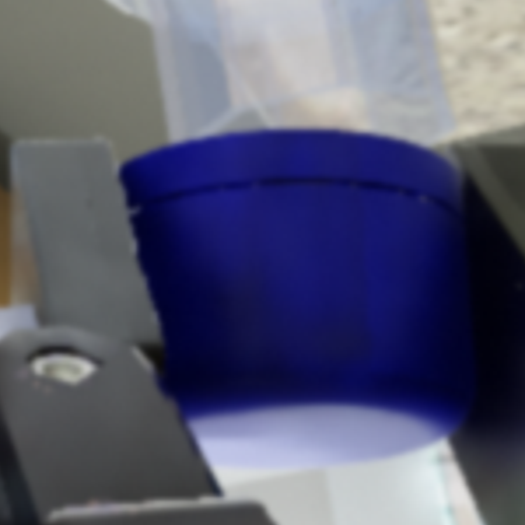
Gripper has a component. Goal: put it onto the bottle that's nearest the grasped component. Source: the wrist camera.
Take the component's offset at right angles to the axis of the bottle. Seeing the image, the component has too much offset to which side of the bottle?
The left
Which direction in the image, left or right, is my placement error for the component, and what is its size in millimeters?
Left, 3.8 mm
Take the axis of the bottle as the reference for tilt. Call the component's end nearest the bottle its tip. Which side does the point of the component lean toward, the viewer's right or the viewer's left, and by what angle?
The viewer's right, 7°
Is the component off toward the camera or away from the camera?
toward the camera
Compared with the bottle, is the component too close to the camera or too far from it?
Too close
